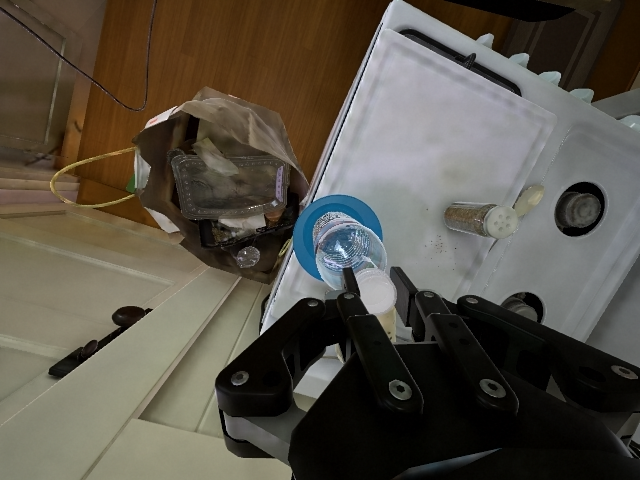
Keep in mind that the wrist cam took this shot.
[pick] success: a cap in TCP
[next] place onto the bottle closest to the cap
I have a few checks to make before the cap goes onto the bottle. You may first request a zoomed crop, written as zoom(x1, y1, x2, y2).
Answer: zoom(320, 220, 420, 320)
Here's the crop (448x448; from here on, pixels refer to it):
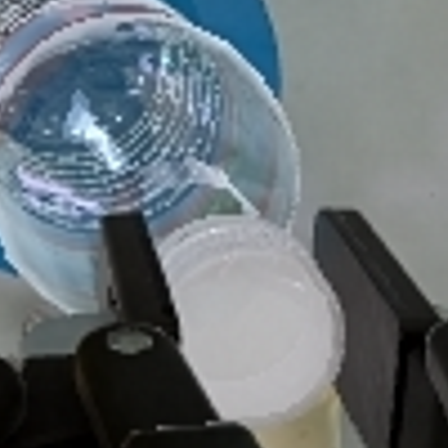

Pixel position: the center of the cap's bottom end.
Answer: x=229, y=305

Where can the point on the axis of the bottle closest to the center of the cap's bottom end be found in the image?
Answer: x=210, y=279

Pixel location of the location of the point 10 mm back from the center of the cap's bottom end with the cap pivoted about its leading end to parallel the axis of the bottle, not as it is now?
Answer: x=247, y=331

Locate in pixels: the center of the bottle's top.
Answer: x=195, y=257

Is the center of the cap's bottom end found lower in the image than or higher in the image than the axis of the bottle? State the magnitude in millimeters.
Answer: 4.2 mm lower

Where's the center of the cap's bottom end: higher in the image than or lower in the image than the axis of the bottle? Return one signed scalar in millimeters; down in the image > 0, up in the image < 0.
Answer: 4.2

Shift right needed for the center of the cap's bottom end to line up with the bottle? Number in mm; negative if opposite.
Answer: -2.9

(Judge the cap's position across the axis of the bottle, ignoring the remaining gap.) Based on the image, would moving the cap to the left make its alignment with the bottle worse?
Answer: No

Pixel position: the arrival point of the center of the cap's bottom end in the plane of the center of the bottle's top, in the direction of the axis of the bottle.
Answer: x=212, y=282

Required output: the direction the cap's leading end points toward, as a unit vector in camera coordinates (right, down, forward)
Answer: [0.01, -0.15, 0.99]

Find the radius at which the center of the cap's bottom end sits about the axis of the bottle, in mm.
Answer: 5.1
